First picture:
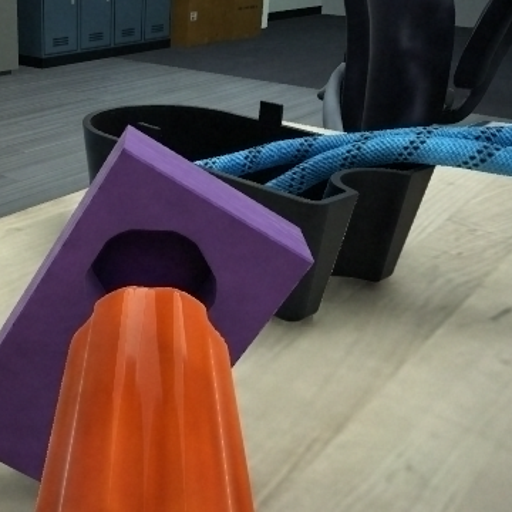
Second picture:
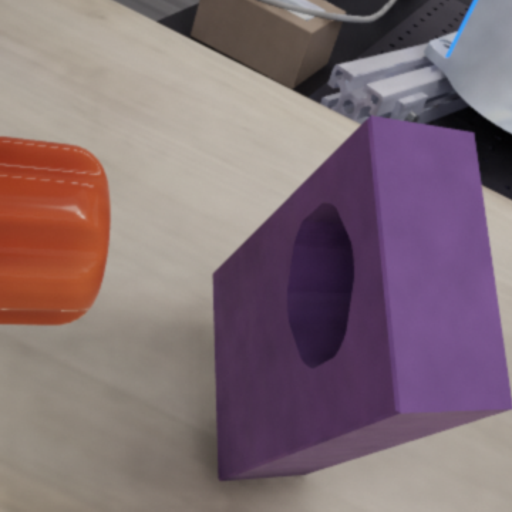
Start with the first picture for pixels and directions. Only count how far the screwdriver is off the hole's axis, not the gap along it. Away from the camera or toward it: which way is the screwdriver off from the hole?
toward
